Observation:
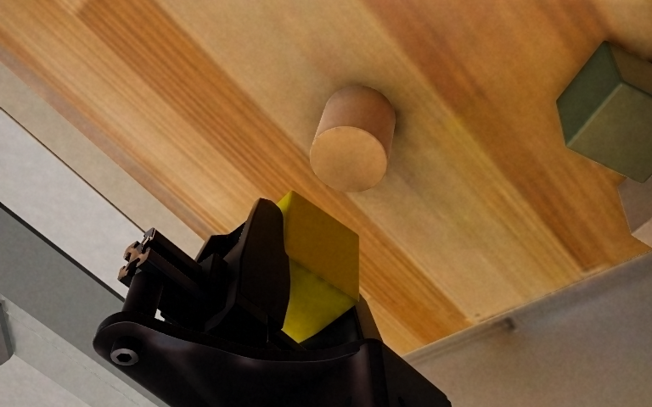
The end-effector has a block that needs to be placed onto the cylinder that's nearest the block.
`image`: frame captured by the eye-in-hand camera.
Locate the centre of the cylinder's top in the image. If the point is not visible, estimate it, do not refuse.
[348, 161]

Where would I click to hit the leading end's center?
[297, 238]

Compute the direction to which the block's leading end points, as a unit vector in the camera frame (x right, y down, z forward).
[0.04, -0.62, 0.78]

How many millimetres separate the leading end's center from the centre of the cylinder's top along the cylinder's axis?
35.2 mm

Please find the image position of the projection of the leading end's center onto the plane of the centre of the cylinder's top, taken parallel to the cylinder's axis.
[317, 173]

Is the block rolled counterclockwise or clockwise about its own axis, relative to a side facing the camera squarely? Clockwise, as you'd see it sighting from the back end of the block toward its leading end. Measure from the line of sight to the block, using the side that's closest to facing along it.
clockwise

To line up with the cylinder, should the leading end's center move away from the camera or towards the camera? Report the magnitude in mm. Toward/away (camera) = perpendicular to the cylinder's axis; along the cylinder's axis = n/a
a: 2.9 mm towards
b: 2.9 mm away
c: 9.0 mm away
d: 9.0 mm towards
d

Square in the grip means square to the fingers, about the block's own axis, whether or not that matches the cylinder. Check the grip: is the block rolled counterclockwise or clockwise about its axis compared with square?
counterclockwise

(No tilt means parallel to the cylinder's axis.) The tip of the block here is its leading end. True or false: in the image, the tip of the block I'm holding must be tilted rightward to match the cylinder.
True

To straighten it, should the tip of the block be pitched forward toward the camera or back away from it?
The tip should be pitched forward toward the camera.

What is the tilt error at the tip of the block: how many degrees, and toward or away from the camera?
1.8° away from the camera
